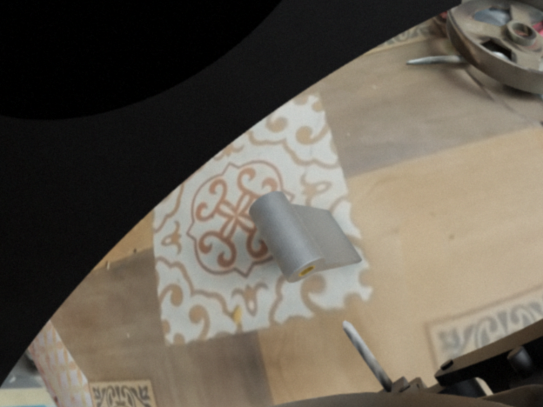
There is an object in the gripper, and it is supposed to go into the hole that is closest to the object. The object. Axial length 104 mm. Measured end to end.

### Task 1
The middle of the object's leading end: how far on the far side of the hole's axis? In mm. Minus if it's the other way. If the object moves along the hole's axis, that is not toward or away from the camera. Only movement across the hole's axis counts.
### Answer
-0.6
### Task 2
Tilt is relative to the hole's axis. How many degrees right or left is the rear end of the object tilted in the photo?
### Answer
2° right.
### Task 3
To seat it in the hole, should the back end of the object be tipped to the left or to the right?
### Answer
left
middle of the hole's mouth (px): (306, 270)
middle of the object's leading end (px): (343, 321)
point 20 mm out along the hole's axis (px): (326, 303)
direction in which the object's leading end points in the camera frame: [-0.55, -0.79, 0.26]
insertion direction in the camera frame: [-0.53, -0.79, 0.31]
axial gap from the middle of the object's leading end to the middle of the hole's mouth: 32.7 mm
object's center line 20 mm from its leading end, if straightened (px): (365, 354)
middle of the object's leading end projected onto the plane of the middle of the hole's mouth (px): (310, 268)
